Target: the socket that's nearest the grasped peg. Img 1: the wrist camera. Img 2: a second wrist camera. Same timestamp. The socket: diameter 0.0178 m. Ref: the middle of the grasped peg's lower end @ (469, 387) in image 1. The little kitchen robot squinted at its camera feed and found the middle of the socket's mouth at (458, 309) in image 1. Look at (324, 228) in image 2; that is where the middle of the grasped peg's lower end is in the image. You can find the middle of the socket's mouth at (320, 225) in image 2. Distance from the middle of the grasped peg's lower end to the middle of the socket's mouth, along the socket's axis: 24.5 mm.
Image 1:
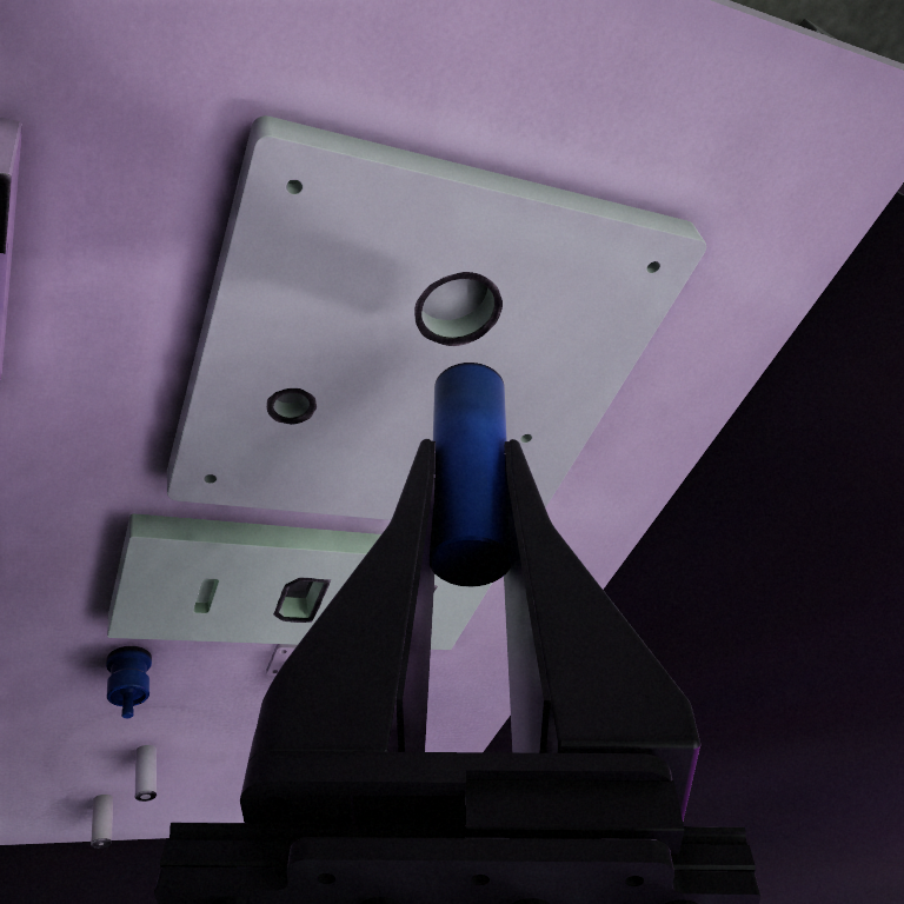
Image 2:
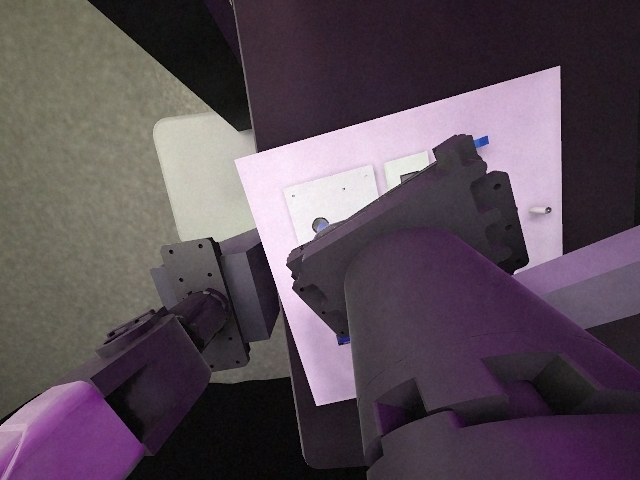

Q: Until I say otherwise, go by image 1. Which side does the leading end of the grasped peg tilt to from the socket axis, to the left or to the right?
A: Right
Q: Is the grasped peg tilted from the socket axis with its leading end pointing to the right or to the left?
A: Right
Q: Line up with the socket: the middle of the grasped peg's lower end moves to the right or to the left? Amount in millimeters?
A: Right, 3 mm
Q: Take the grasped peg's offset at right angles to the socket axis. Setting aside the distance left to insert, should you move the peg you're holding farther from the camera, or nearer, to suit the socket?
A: Nearer
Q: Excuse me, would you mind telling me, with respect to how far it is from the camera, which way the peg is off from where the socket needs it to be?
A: Too far from the camera
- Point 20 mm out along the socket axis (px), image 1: (476, 363)
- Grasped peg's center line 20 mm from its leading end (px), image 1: (469, 451)
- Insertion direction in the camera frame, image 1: [-0.20, -0.71, 0.68]
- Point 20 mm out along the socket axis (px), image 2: (320, 228)
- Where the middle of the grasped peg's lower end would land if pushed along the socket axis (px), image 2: (323, 226)
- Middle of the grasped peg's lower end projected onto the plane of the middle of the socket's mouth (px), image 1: (448, 320)
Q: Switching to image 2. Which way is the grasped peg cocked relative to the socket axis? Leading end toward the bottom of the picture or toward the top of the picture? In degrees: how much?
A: Up, 10°
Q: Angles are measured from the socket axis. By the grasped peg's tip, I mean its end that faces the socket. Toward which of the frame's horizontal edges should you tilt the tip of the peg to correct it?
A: Toward the bottom edge
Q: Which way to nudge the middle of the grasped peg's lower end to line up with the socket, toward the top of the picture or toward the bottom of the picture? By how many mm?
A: 0 mm
